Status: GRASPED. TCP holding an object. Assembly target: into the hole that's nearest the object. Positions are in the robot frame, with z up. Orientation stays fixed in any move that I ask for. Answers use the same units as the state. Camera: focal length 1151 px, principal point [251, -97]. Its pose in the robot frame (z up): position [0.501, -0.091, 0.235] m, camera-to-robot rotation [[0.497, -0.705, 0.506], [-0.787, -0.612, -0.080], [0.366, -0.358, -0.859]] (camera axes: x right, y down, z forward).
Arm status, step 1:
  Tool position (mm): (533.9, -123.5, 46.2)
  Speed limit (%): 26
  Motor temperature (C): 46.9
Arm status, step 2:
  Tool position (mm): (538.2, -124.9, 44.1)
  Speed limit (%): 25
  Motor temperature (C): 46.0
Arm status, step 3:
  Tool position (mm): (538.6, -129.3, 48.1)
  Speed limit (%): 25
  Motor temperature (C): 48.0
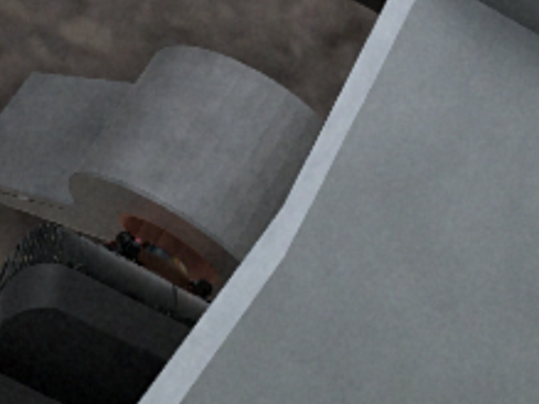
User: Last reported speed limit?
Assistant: 25%
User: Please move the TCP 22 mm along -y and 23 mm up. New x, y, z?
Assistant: (538.6, -151.3, 71.1)
